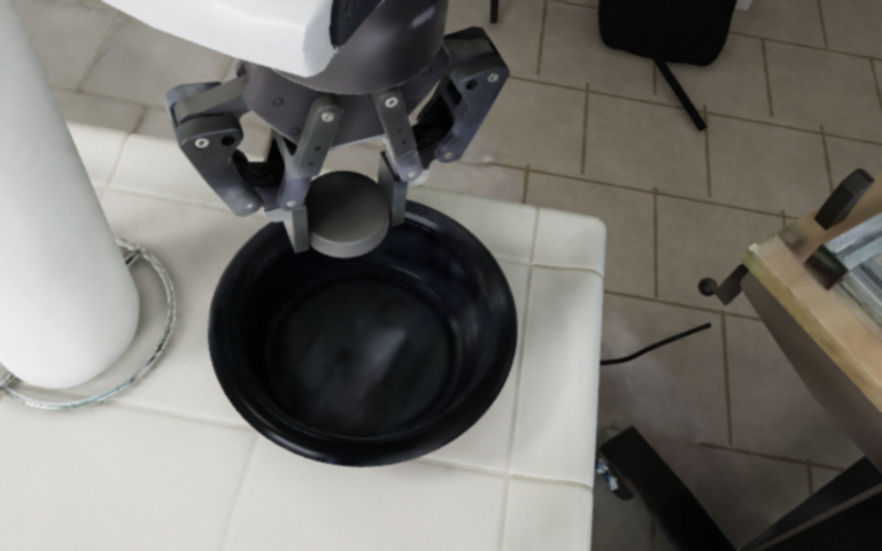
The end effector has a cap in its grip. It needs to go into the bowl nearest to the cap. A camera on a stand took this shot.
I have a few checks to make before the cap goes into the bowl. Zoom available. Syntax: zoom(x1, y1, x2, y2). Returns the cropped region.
zoom(50, 20, 570, 540)
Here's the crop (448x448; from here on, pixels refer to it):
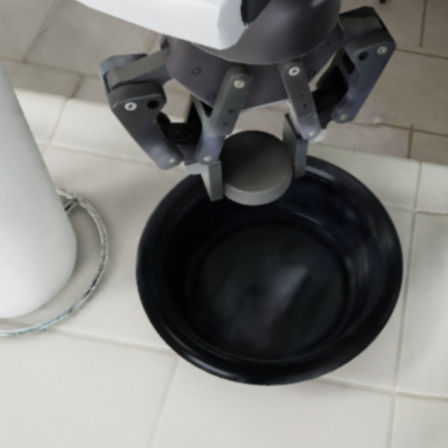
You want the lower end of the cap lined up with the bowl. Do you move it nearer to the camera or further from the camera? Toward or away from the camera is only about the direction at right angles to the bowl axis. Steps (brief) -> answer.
Bottom at [253, 173], bowl at [271, 251]
Gap along the axis ≈ 76.9 mm
Pushed straight in, it lands at [254, 238]
Its miss has a component of 13.5 px further from the camera
Scale that way ≈ 1.27 px/mm
Offset = 13.5 / 1.27 = 10.6 mm
Answer: nearer
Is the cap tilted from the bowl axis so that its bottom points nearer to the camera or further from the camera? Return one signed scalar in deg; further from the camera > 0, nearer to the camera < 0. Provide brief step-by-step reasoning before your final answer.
If it were straight, the cap would be seen about 35° from end-on
It's seen about 35° from end-on
Its upper end leans 35 - 35 = 0°
Answer: 0
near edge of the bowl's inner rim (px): [272, 360]
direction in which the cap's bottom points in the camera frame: [-0.10, 0.52, 0.85]
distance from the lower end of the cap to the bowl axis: 15.4 mm
